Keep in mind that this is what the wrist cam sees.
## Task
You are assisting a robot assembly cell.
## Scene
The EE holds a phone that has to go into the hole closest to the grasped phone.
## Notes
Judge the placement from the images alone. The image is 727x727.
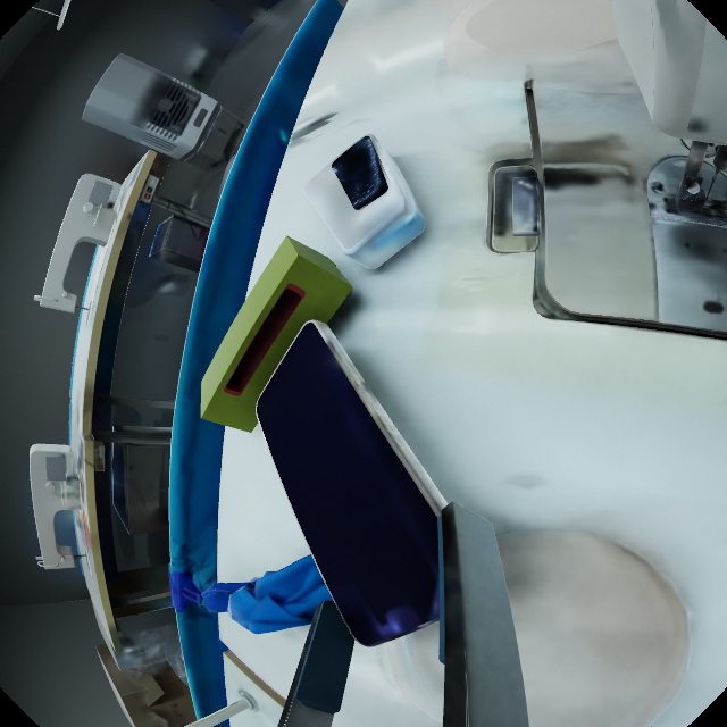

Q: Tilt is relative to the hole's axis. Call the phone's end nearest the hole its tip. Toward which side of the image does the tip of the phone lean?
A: Left
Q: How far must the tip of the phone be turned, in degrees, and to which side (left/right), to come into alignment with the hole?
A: 6 degrees, right
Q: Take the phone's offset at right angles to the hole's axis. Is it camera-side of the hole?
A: No.
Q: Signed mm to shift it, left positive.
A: 11.4 mm
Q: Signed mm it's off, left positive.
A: -11.4 mm
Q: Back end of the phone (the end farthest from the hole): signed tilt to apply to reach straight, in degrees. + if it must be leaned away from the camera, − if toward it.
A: -8°
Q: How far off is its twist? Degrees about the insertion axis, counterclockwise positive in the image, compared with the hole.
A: +3
